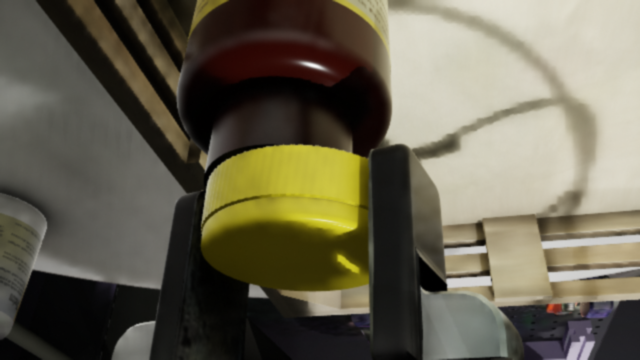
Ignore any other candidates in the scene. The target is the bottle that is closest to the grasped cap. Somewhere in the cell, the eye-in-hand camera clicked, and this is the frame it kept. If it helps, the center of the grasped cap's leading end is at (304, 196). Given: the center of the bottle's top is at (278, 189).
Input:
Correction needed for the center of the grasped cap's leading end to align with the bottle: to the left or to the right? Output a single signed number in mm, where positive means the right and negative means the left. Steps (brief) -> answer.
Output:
Leading end at (304, 196), bottle at (278, 189)
Gap along the axis ≈ 3.3 mm
Pushed straight on, it lands at (305, 183)
Its miss has a component of 26.2 px to the right
Scale that way ≈ 4.67 px/mm
Offset = 26.2 / 4.67 = 5.6 mm
Answer: -5.6
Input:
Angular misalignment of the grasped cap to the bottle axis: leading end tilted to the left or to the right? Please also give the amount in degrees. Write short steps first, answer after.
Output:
Leading end at (304, 196)
10 mm back along its center line: (301, 240)
If it were straight, that would be at (301, 238)
The difference has a component of 0.1 px to the right
At about 5.01 px/mm, that's 0.1 / 5.01 = 0.0 mm
Its back end leans asin(0.0 / 10) = 0° that way
Answer: 0°
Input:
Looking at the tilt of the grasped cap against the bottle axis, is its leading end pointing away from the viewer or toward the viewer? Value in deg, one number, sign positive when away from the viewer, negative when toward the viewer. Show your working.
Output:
If it were straight, the grasped cap would be seen about 58° from end-on
It's seen about 62° from end-on
Its back end leans 62 - 58 = 4° away from the viewer, so its leading end points toward the viewer
Answer: -4
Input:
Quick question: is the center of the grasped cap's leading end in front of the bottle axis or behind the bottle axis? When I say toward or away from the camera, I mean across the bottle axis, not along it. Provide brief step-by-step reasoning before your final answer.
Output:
Leading end at (304, 196), bottle at (278, 189)
Gap along the axis ≈ 3.3 mm
Pushed straight on, it lands at (305, 183)
Its miss has a component of 8.4 px toward the viewer
Scale that way ≈ 2.55 px/mm
Offset = 8.4 / 2.55 = 3.3 mm
Answer: in front
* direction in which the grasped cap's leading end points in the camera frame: [0.04, -0.87, 0.49]
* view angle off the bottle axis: 57°
